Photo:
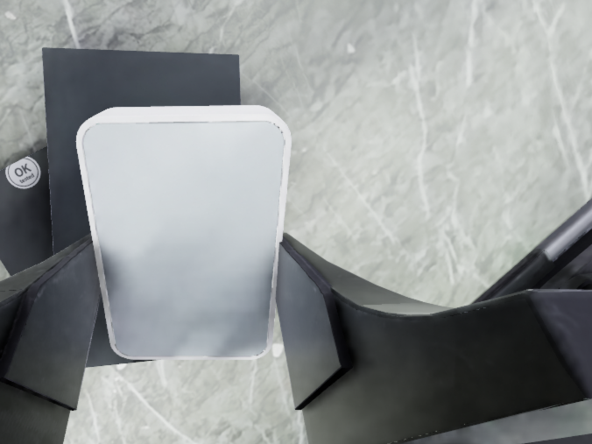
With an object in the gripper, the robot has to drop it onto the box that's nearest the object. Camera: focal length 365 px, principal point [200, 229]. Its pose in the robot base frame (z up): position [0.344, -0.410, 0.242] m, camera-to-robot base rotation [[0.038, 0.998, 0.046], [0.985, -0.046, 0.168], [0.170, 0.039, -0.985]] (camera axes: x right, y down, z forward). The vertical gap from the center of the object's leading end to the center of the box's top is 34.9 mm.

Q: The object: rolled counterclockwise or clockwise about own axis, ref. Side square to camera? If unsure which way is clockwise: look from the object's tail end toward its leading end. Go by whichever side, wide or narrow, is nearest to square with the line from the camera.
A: counterclockwise
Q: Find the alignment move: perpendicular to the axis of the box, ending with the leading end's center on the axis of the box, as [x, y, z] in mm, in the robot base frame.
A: [-10.6, -14.4, 0.0]
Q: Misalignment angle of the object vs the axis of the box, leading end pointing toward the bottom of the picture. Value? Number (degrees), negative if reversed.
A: -25
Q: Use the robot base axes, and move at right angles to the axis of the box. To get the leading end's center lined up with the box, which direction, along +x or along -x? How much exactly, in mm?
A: 10.6 mm -x
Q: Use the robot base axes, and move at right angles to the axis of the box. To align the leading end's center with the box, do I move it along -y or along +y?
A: -y
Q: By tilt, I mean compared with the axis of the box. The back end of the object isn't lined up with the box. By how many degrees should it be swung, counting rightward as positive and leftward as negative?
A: +10°
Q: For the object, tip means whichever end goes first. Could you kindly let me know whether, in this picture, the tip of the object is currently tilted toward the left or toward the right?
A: The tip is tilted toward the right.
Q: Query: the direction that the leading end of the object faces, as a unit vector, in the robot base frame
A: [-0.41, 0.19, -0.89]
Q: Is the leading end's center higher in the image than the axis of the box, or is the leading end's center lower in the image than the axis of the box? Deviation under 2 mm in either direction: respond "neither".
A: lower
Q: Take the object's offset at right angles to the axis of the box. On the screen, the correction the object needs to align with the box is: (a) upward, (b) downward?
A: (a) upward
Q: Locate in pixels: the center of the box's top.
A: [151, 208]
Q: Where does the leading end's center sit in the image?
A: [190, 230]
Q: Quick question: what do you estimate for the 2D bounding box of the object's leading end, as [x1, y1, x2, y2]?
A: [93, 104, 279, 323]
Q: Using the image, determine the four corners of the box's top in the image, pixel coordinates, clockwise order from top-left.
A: [40, 46], [240, 53], [249, 351], [59, 371]
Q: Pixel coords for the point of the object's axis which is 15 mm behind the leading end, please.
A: [188, 248]
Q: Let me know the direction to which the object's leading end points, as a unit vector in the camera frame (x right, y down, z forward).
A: [0.02, -0.45, 0.89]
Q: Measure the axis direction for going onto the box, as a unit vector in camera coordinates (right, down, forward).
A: [-0.17, -0.04, 0.98]
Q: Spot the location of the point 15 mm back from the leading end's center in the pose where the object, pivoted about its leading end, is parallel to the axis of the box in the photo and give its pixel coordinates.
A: [195, 232]
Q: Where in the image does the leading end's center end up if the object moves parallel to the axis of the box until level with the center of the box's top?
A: [180, 227]
